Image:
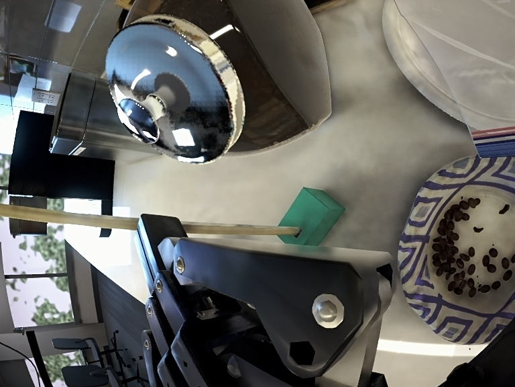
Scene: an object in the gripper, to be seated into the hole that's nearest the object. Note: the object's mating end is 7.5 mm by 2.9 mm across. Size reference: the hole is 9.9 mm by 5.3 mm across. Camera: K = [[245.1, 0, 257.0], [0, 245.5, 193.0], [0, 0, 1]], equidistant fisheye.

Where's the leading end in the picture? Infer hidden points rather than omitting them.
(297, 231)
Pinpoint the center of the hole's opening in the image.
(297, 232)
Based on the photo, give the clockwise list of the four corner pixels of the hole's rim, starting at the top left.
(298, 226), (302, 230), (296, 238), (292, 234)
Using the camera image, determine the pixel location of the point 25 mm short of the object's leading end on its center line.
(279, 230)
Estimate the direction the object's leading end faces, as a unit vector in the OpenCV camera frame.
[0.68, 0.12, 0.72]
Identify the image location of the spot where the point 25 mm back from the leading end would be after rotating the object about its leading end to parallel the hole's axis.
(281, 233)
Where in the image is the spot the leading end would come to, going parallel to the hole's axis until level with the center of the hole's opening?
(299, 230)
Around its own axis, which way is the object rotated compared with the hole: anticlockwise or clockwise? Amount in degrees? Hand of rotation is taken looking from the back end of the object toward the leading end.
Can't tell exactly from this view: probably between 15 degrees clockwise and 17 degrees anticlockwise. I'd look again from closer, or from another side.
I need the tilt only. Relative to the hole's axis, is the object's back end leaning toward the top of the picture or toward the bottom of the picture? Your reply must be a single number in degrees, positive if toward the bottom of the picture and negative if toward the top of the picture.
-5
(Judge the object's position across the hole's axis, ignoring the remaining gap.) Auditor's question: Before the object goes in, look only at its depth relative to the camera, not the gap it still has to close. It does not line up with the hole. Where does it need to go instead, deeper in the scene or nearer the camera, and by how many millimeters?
Deeper in the scene, 2.1 mm
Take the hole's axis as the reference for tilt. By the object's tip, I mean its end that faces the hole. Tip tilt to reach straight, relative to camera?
4° away from the camera.
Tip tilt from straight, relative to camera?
4° toward the camera.
